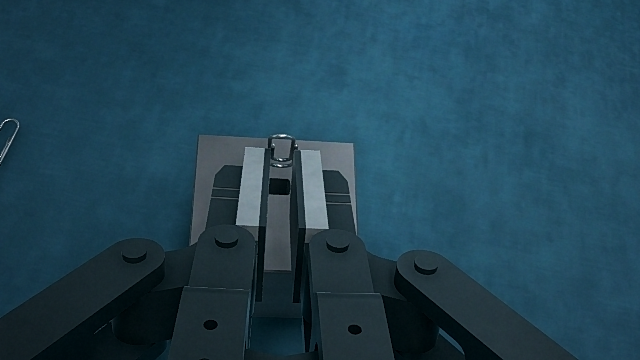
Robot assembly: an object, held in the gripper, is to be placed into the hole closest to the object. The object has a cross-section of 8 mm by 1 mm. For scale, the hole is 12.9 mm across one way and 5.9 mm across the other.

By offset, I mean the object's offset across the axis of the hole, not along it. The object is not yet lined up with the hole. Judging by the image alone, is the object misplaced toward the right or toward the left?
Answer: Toward the right
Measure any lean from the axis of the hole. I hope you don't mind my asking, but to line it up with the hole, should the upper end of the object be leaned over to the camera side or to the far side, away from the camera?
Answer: Far side
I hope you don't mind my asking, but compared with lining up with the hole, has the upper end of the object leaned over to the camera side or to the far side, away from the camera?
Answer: Camera side
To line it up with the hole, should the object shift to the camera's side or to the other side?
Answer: the other side
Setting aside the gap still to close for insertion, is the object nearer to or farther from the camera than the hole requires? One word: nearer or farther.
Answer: nearer
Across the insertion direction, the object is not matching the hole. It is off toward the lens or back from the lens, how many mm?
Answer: Toward the lens, 5 mm.
